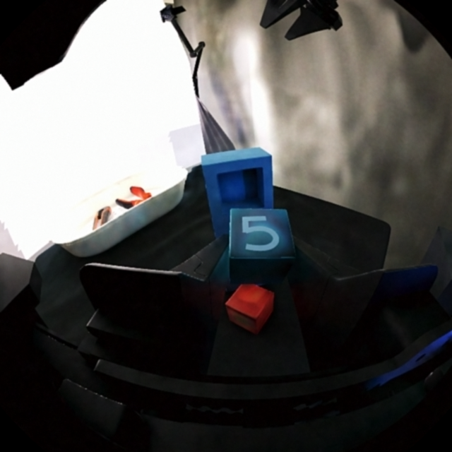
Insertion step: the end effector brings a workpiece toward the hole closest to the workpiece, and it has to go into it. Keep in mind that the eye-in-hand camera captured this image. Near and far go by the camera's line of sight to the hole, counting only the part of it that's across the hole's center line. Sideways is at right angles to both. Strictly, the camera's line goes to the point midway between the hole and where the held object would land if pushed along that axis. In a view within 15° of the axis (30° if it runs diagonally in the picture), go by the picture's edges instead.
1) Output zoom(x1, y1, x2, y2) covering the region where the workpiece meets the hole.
zoom(150, 140, 320, 310)
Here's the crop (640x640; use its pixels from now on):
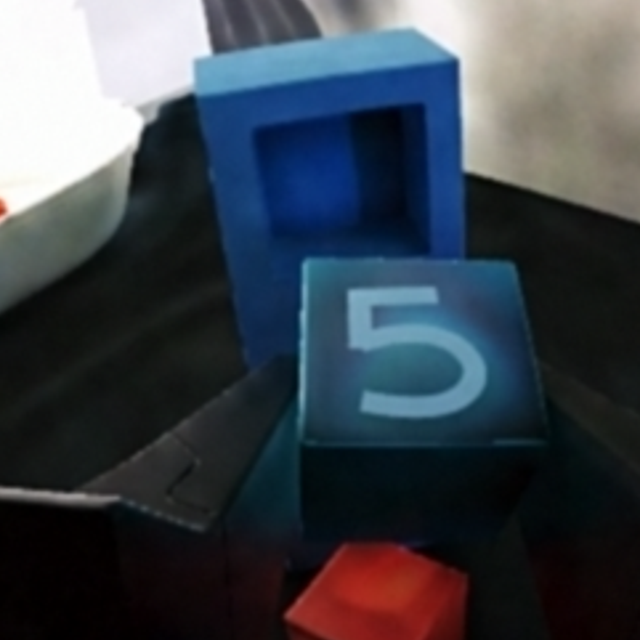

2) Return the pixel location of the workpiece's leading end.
(401, 324)

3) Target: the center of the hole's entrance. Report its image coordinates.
(347, 193)

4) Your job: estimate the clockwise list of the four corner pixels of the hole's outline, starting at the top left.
(250, 127), (424, 101), (431, 253), (274, 280)

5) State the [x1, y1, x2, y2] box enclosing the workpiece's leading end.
[303, 255, 514, 380]

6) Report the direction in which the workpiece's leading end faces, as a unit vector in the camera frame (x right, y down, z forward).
[0.03, -0.77, 0.63]

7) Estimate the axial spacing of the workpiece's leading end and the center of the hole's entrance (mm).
35.5 mm

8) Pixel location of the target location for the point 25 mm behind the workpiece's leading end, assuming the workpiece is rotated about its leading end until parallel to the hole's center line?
(450, 431)

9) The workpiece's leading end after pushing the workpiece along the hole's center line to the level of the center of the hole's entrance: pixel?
(353, 224)

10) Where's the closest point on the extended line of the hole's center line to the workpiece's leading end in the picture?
(395, 288)

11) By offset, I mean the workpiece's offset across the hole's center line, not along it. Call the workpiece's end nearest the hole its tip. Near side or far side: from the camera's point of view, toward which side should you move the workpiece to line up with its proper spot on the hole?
Near side

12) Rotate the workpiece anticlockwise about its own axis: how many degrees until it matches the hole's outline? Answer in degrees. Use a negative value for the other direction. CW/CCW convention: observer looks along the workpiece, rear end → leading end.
5

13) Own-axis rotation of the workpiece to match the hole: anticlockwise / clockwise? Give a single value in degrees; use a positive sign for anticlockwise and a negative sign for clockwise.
5

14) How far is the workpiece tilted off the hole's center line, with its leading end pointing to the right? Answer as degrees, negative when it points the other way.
16

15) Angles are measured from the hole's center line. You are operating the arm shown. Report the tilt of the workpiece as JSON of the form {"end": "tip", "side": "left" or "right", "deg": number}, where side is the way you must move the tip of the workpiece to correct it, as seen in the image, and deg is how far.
{"end": "tip", "side": "left", "deg": 16}

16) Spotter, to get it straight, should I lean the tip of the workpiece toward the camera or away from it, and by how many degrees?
Away from the camera, 12°

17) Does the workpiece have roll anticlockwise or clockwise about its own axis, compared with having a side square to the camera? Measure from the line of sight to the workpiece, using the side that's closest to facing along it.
clockwise
